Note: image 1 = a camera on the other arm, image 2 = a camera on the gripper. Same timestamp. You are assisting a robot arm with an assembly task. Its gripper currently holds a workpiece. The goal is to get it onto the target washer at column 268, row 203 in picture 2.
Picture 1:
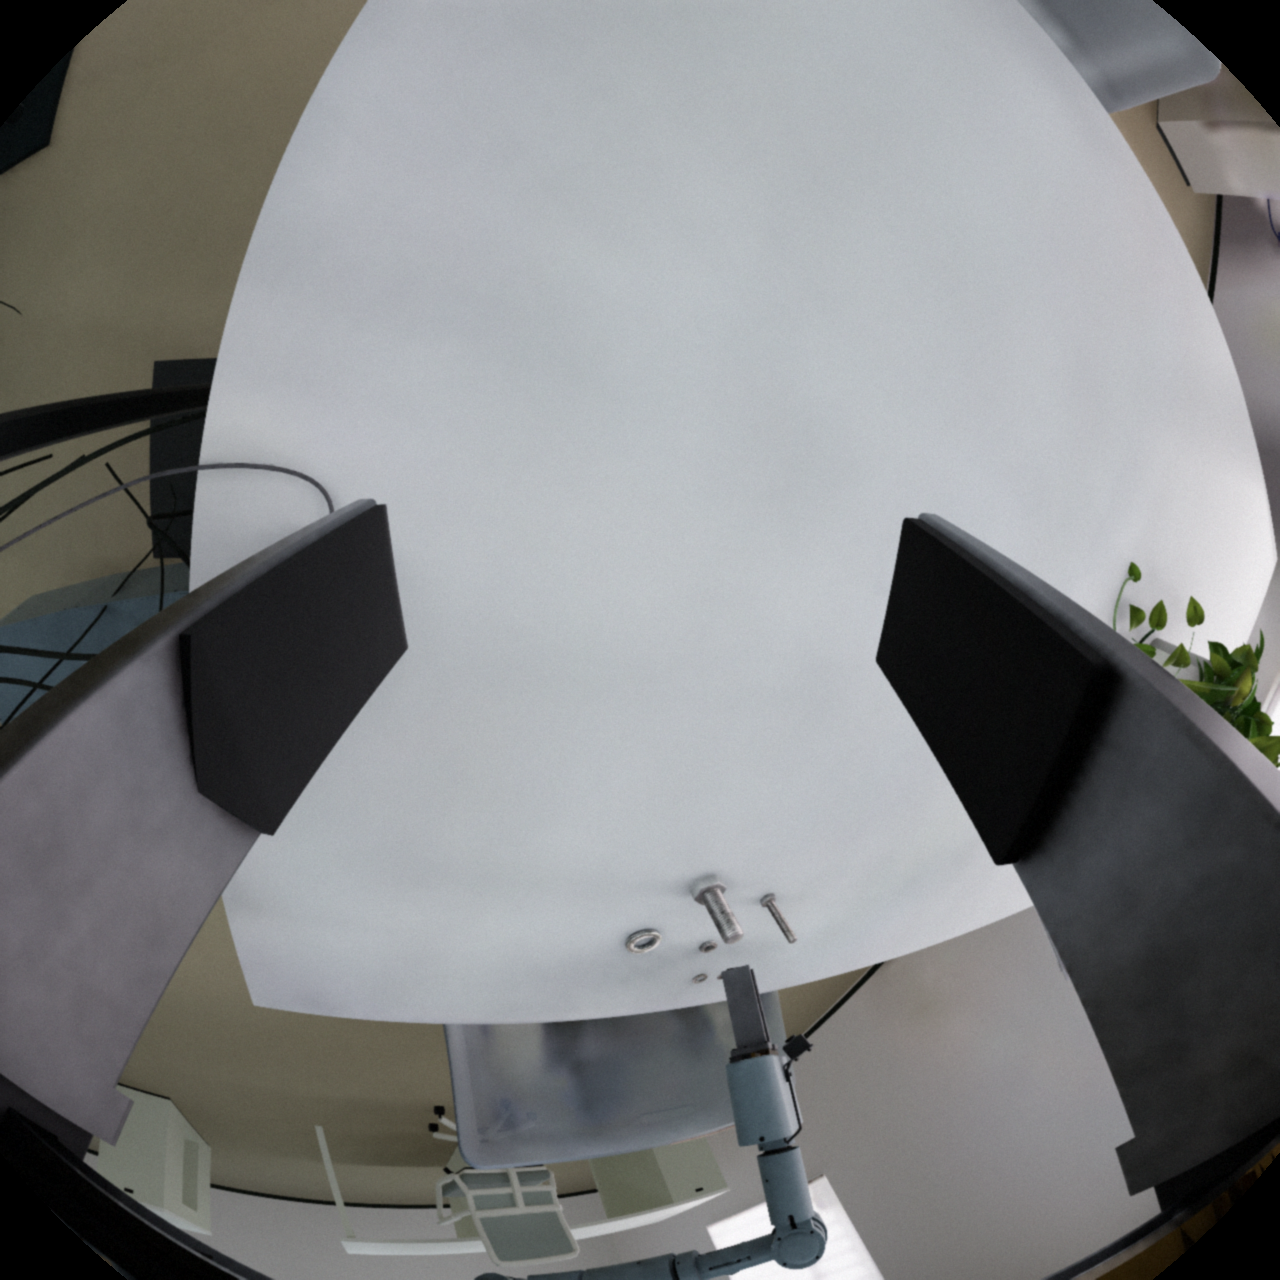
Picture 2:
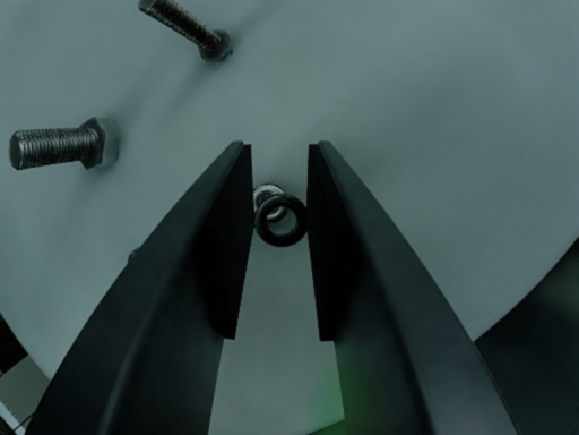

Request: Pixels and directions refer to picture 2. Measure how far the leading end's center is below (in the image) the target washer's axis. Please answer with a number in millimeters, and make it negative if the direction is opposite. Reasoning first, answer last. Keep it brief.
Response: Leading end at (281,220), target washer at (268,203)
Gap along the axis ≈ 31.7 mm
Pushed straight on, it lands at (294,202)
Its miss has a component of 2.1 px toward the top of the picture
Scale that way ≈ 2.08 px/mm
Offset = 2.1 / 2.08 = 1.0 mm
Answer: -1.0

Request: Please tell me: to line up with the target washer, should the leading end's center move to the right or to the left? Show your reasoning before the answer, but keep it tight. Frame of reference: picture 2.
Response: Leading end at (281,220), target washer at (268,203)
Gap along the axis ≈ 31.7 mm
Pushed straight on, it lands at (294,202)
Its miss has a component of 26.7 px to the right
Scale that way ≈ 2.08 px/mm
Offset = 26.7 / 2.08 = 12.8 mm
Answer: left

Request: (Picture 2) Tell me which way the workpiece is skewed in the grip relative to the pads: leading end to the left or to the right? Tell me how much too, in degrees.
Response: Unclear from this view: probably between 32° left and 15° right. A closer look or another angle would help.
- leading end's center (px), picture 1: (724,974)
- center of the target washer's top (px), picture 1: (709,948)
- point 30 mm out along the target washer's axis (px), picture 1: (720,969)
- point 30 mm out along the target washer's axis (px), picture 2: (248,220)
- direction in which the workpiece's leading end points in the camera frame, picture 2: [-0.01, -0.25, 0.97]
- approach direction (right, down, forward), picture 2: [0.17, -0.25, 0.95]
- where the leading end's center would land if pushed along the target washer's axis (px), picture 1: (713,951)

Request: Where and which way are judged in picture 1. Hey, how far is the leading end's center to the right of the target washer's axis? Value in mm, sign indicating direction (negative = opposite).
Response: +2.5
